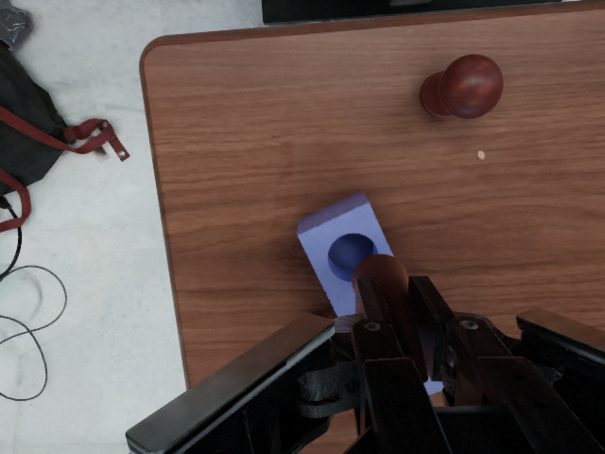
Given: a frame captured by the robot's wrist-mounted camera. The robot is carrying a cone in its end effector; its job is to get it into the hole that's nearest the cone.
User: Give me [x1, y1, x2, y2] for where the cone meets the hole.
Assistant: [250, 180, 490, 420]
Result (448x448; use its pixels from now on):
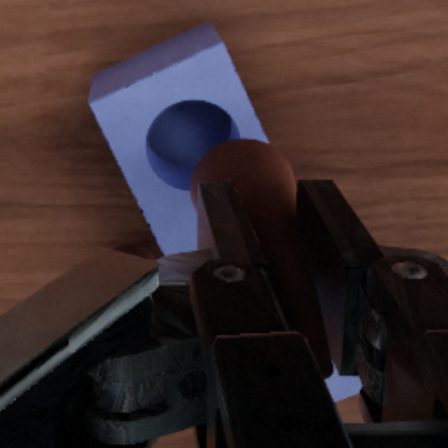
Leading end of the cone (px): (242, 188)
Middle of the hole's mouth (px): (193, 146)
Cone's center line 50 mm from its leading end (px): (286, 288)
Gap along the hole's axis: 0.032 m
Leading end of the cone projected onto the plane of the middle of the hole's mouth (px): (225, 148)
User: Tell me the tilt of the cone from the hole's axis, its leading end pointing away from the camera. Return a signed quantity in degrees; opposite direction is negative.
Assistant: -1.1
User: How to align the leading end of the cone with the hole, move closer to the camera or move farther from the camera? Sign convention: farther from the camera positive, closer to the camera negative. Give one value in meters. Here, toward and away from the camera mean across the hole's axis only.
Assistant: -0.004
